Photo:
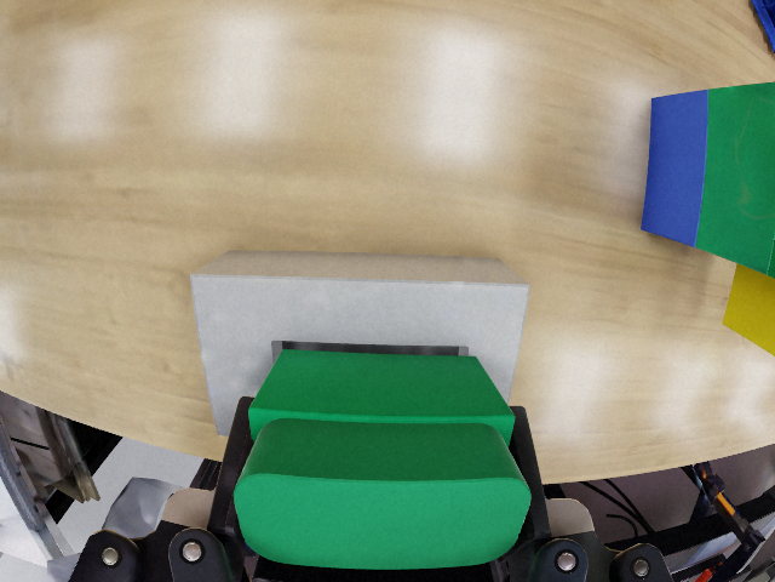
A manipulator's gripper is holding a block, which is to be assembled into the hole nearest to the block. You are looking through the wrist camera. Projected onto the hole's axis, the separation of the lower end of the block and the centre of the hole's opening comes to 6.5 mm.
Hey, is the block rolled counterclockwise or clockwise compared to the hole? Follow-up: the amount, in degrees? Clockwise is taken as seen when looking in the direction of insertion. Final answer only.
Clockwise, 1°
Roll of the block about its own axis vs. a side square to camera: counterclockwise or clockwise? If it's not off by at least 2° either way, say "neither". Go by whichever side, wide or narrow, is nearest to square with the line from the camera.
Clockwise
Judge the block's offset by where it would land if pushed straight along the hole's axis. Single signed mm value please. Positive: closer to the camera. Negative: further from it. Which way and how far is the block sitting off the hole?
1
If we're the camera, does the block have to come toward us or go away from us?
away from us
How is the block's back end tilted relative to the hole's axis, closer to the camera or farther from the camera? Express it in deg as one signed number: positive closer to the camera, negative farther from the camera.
5
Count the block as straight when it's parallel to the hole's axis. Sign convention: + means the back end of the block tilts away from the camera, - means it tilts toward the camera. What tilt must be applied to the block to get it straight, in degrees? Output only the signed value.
+5
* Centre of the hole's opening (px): (368, 388)
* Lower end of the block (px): (378, 396)
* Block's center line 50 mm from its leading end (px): (382, 504)
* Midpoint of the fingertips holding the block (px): (380, 415)
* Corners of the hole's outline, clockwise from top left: (270, 340), (469, 346), (457, 427), (279, 422)
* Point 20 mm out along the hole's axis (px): (367, 424)
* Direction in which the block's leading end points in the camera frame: [-0.04, -0.23, 0.97]
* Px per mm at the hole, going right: 2.9
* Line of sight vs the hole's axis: 33°
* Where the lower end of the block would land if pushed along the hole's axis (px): (378, 386)
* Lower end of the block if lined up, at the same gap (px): (368, 399)
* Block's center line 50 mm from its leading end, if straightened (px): (377, 517)
